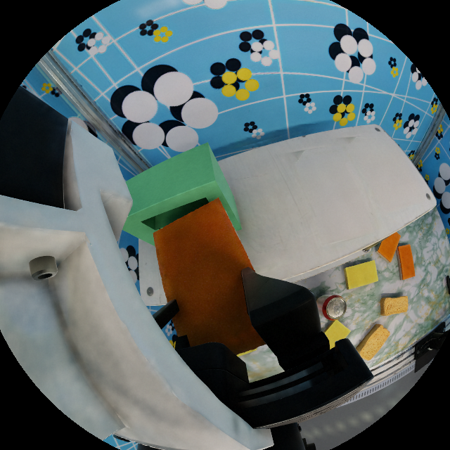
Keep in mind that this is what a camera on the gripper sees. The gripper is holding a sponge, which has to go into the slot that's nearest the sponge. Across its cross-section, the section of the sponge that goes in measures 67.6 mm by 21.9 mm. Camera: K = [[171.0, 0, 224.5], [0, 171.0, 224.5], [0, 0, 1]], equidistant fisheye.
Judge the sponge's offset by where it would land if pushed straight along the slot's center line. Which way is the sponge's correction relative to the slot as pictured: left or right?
Left

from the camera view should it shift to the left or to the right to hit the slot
to the left

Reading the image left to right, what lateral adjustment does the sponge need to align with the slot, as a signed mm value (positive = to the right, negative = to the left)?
-11.2 mm

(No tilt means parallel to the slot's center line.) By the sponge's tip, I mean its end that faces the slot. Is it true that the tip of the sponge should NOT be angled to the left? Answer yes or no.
yes

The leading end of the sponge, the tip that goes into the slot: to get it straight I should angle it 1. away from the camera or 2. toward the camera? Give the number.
2

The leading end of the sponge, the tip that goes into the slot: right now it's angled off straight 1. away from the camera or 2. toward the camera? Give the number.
1

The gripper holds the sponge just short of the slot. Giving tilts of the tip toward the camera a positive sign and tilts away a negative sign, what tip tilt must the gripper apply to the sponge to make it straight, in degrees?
+6°
